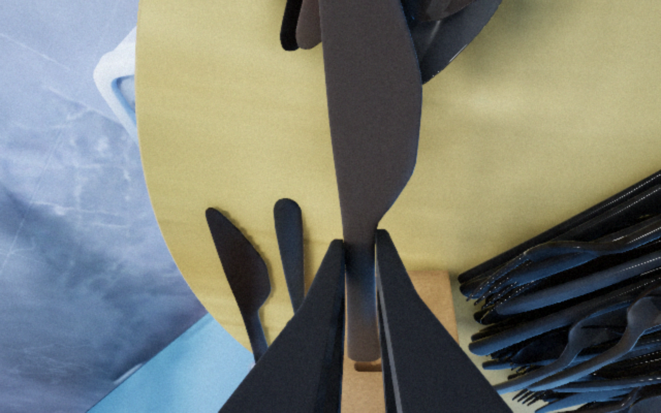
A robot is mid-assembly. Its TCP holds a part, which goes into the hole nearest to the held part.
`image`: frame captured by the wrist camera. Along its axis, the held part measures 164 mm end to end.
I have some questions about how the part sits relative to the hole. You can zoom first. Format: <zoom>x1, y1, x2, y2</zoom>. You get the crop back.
<zoom>310, 283, 440, 413</zoom>
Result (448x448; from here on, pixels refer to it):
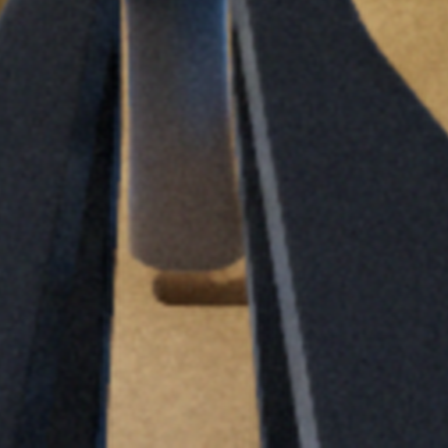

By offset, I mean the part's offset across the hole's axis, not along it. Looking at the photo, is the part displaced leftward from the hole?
Yes

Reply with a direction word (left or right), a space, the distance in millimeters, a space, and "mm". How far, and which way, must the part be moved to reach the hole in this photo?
right 3 mm

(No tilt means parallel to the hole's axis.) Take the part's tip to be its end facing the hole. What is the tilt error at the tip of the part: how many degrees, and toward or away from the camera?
3.9° toward the camera

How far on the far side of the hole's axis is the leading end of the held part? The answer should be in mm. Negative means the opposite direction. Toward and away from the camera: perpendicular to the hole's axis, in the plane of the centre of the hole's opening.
0

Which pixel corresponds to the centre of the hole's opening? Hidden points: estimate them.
(213, 287)

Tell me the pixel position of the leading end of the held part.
(188, 256)

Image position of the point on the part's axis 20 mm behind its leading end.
(185, 168)

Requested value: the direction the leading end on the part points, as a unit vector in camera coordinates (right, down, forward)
[0.07, 0.69, 0.72]

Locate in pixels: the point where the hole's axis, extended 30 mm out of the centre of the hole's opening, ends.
(212, 175)

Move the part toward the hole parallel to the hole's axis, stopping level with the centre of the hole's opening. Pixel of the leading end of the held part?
(189, 285)
